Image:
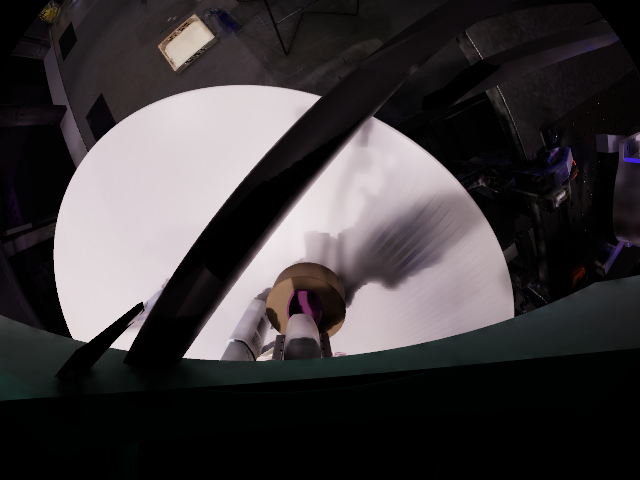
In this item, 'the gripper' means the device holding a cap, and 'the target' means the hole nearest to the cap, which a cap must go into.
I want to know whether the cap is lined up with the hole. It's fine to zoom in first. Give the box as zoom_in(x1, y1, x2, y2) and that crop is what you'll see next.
zoom_in(220, 260, 360, 400)
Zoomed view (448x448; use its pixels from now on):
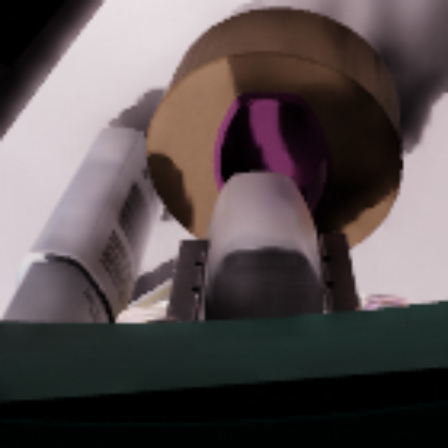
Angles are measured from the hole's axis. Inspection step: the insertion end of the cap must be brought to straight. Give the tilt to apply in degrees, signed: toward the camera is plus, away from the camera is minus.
15°
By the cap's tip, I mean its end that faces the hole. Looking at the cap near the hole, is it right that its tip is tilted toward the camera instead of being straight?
No
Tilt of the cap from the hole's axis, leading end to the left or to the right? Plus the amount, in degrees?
left, 6°
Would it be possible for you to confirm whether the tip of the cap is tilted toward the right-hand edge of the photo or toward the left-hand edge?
It is tilted toward the left-hand edge.
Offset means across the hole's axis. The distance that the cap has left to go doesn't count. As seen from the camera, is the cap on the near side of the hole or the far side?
far
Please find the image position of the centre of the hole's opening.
(272, 169)
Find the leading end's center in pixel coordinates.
(261, 248)
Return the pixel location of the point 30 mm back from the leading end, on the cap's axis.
(265, 301)
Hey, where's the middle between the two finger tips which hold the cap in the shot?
(265, 270)
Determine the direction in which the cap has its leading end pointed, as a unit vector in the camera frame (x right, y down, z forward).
[-0.10, -0.06, 0.99]
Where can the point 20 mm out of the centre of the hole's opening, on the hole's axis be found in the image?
(264, 208)
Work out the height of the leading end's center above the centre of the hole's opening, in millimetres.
26.2 mm
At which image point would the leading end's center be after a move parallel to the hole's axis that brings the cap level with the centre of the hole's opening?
(271, 195)
